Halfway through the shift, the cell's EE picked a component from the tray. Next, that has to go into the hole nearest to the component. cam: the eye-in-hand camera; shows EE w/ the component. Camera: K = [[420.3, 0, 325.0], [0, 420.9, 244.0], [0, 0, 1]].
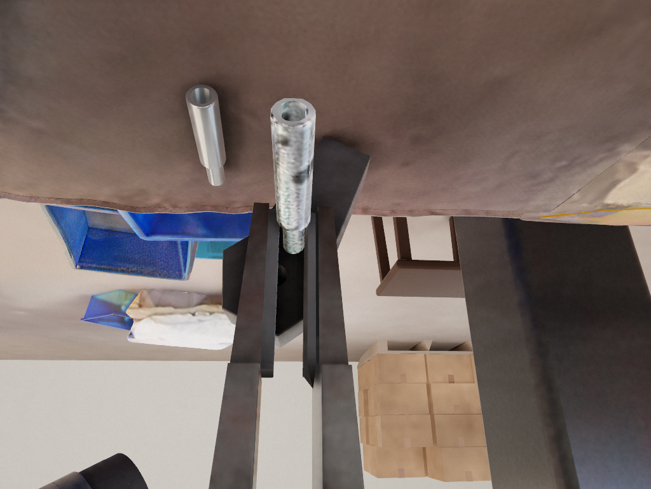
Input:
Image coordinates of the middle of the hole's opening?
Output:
[275, 275]
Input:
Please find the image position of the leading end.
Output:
[293, 245]
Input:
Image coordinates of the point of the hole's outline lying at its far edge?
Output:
[274, 263]
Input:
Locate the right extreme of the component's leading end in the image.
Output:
[304, 245]
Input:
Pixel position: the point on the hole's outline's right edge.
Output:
[287, 273]
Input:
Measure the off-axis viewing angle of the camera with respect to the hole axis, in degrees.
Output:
20
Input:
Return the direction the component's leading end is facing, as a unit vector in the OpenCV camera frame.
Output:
[-0.06, 0.53, 0.84]
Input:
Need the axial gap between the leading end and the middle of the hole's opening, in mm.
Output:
4.4
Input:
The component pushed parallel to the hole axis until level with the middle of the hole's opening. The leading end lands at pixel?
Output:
[294, 251]
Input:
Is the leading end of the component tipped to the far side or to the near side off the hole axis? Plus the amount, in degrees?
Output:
9° to the near side
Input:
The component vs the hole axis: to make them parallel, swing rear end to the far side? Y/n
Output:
no
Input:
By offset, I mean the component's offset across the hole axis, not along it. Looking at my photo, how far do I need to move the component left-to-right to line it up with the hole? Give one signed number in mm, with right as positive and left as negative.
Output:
-6.3 mm
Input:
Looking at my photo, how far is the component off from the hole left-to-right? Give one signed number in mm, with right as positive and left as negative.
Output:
+6.3 mm
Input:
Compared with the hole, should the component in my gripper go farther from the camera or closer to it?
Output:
It should go closer to the camera.
